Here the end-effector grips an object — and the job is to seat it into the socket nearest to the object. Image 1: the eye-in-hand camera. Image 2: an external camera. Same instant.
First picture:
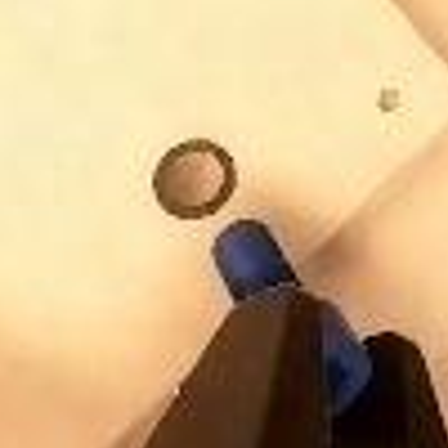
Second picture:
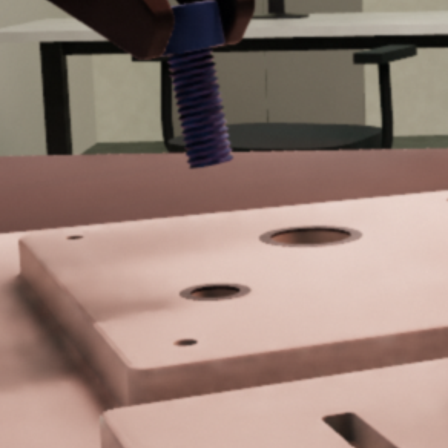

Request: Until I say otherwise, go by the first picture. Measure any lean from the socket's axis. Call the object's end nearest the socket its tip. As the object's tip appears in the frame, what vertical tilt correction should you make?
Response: Tip tilted down

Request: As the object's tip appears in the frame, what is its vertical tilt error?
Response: Tip tilted up

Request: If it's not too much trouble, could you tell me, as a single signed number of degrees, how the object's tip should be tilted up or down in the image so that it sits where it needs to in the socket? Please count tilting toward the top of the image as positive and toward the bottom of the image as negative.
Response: -9°
